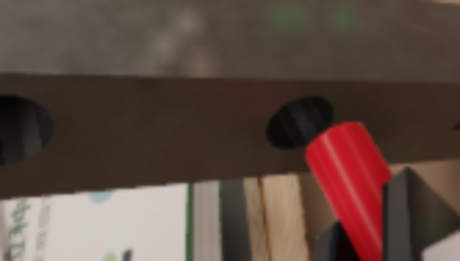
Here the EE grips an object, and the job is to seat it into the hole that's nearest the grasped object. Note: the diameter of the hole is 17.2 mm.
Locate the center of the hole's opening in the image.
(300, 123)
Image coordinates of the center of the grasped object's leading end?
(333, 139)
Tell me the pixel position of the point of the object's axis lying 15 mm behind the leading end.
(364, 194)
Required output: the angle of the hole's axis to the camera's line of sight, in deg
50.5
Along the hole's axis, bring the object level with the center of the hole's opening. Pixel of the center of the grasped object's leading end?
(313, 106)
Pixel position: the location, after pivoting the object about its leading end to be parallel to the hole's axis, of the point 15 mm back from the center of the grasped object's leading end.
(362, 188)
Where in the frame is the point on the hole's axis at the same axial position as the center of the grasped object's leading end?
(320, 157)
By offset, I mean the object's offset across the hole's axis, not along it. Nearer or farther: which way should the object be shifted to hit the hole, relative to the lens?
Farther
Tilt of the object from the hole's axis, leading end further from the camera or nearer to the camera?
nearer
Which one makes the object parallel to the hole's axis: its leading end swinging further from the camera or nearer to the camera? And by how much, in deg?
11.4 deg further
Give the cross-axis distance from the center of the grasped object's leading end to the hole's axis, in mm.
5.7
